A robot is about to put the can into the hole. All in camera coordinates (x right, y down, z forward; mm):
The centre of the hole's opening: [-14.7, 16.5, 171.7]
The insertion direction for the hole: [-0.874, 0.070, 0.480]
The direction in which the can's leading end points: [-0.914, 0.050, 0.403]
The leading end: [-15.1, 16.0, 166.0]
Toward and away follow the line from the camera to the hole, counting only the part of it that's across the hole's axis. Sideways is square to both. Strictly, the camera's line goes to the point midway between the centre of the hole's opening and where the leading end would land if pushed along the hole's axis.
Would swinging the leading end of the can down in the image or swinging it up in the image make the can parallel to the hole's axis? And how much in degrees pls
Down, 0.8 degrees
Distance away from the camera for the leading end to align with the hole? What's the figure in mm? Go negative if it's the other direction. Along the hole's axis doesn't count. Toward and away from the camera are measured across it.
5.1
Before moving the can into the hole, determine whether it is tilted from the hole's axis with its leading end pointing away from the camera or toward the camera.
Toward
